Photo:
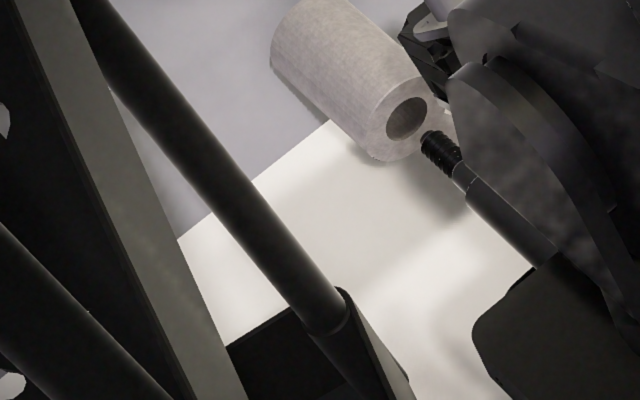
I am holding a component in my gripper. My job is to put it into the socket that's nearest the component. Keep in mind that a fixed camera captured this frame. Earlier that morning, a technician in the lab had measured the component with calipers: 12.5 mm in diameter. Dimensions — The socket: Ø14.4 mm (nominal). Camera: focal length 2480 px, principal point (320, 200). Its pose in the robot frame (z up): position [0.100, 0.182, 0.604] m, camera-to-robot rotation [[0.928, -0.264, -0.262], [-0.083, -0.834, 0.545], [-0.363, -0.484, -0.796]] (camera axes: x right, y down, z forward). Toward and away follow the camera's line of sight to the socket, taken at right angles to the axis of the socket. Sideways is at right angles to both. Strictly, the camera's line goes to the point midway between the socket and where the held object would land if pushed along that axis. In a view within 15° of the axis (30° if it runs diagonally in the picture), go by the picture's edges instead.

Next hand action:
It's lined up and straight, so guide it straight in.
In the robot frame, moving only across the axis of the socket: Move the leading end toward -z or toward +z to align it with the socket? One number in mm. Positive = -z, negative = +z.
-0.6
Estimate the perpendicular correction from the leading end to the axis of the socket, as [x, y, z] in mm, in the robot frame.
[0.0, 0.0, 0.6]
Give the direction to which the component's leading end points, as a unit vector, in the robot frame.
[-0.54, 0.84, -0.01]
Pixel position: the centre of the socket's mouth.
(406, 119)
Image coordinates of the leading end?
(427, 137)
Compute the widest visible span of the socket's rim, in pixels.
52
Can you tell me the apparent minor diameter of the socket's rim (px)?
31
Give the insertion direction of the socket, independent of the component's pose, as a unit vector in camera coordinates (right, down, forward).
[-0.58, -0.55, 0.60]
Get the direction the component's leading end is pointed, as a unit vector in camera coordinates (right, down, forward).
[-0.57, -0.56, 0.61]
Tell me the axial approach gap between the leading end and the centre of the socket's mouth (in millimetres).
9.3
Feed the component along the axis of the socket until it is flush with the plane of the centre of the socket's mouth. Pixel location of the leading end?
(407, 120)
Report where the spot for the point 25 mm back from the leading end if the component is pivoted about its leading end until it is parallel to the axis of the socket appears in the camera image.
(483, 187)
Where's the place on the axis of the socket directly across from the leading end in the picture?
(426, 137)
